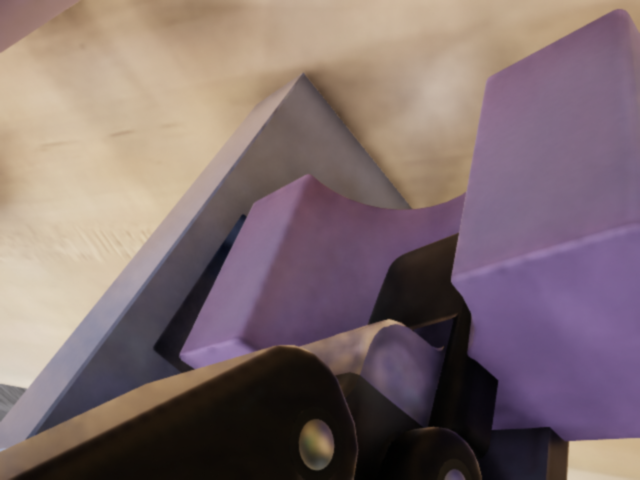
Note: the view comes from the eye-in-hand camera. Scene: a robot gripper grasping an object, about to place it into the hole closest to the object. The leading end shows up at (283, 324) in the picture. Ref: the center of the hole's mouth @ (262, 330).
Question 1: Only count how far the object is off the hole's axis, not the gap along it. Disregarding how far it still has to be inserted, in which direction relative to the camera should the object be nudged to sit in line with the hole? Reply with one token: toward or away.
away

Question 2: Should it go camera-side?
No.

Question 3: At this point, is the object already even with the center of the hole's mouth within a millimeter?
no
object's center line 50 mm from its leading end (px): (501, 262)
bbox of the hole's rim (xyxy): [151, 213, 343, 457]
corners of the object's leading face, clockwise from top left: (251, 202), (362, 301), (318, 453), (173, 357)
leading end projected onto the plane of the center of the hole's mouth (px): (255, 331)

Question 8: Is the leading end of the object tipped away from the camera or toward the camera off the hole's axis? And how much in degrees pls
0°
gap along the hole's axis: 0.0094 m

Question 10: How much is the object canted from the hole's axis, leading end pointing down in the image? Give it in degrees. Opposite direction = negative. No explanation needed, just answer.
1

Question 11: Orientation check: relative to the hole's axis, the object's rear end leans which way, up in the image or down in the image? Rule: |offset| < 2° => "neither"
neither
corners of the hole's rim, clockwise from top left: (242, 213), (343, 317), (284, 457), (151, 348)
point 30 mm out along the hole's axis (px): (364, 303)
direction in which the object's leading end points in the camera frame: [-0.69, 0.28, 0.67]
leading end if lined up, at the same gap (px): (291, 322)

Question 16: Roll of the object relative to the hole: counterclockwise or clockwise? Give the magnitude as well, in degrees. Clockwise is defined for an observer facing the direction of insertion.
counterclockwise, 6°

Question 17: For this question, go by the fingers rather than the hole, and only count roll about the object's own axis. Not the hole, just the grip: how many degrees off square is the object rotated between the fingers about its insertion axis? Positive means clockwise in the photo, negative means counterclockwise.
-6°

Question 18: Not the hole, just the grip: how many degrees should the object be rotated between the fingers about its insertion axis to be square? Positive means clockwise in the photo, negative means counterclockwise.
6°
